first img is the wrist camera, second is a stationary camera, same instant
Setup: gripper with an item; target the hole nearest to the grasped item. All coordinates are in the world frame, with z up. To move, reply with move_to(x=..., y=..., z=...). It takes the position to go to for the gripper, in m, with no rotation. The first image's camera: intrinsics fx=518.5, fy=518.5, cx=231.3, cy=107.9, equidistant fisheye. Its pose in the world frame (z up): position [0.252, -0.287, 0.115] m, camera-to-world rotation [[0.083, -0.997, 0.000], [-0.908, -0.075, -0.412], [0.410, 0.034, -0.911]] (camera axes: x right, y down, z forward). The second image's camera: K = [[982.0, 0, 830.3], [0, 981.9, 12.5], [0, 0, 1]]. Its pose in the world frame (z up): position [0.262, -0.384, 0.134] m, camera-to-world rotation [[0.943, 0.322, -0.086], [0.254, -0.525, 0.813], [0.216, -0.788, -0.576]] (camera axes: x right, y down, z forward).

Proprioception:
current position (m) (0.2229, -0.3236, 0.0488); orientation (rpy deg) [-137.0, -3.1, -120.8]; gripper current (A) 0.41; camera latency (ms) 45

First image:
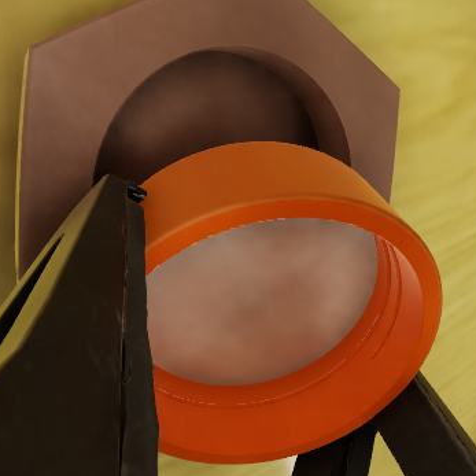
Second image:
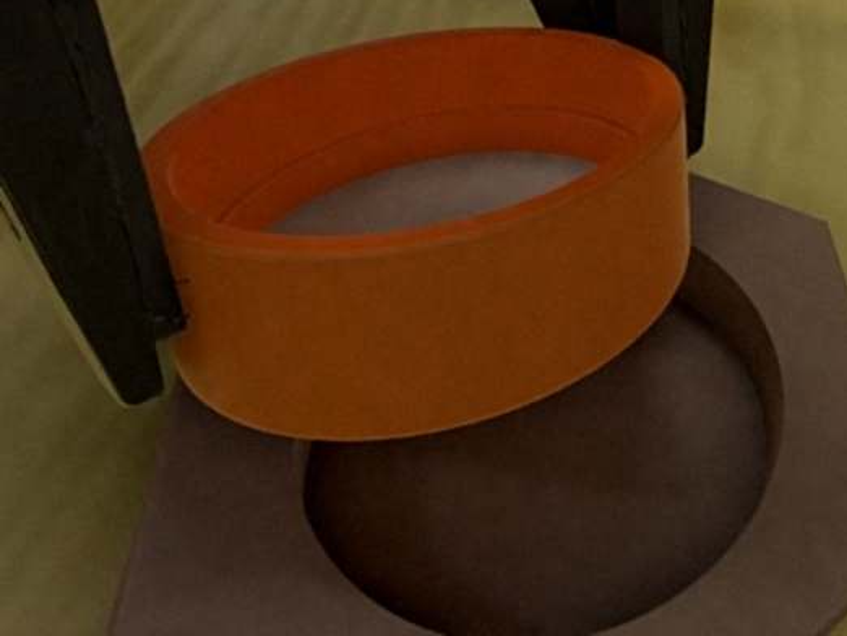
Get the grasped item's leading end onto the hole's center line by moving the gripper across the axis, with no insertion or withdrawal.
move_to(x=0.2362, y=-0.3252, z=0.0488)
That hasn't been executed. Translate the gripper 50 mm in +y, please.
move_to(x=0.2229, y=-0.2736, z=0.0488)
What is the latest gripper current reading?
0.41 A
